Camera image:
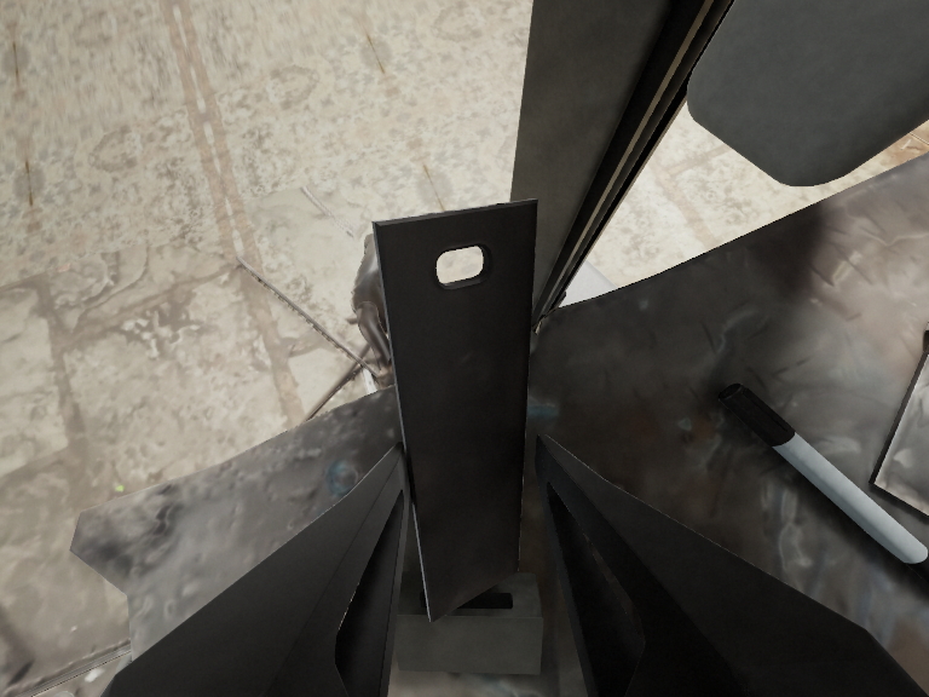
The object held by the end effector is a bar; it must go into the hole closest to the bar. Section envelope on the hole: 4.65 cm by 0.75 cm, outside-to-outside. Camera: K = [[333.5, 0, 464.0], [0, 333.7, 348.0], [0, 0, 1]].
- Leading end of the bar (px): (475, 591)
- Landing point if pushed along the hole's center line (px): (477, 626)
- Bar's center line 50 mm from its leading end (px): (473, 514)
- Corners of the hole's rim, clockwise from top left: (420, 591), (512, 592), (513, 609), (417, 607)
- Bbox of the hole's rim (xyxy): [417, 591, 513, 609]
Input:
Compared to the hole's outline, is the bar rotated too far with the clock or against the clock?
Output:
against
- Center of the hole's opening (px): (465, 600)
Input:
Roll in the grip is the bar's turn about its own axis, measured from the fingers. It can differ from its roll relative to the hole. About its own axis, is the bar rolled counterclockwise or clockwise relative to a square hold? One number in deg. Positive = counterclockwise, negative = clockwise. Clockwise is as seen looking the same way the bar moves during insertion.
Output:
25
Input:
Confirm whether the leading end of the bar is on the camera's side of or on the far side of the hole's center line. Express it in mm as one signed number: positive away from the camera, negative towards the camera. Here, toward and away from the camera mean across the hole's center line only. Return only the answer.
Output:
-11.8
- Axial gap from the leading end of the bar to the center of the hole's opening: 23.4 mm
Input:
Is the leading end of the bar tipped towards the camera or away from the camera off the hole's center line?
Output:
Away
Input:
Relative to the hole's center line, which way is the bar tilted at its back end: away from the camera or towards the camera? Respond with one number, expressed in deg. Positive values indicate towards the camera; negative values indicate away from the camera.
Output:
6
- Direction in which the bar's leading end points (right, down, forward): [0.03, 0.90, 0.44]
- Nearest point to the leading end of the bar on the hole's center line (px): (463, 566)
